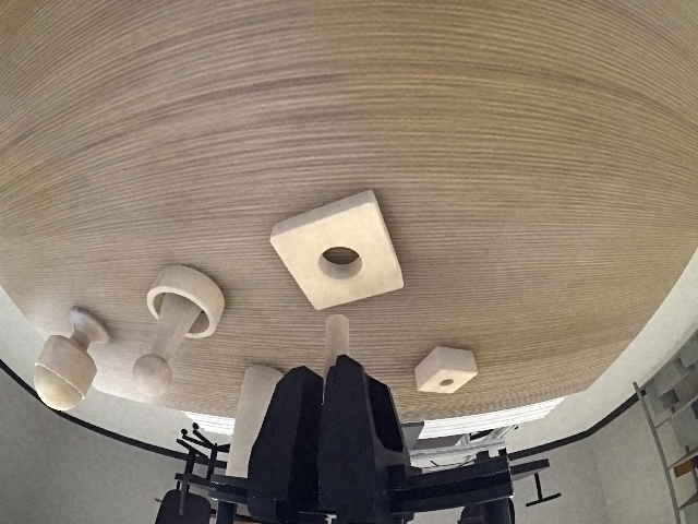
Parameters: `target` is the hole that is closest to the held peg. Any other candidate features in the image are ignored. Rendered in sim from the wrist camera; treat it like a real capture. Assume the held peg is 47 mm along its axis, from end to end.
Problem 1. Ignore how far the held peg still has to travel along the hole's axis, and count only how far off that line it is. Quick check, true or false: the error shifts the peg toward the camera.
False

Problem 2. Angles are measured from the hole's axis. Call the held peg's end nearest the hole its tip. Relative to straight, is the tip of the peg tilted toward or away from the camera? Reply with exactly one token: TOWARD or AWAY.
TOWARD
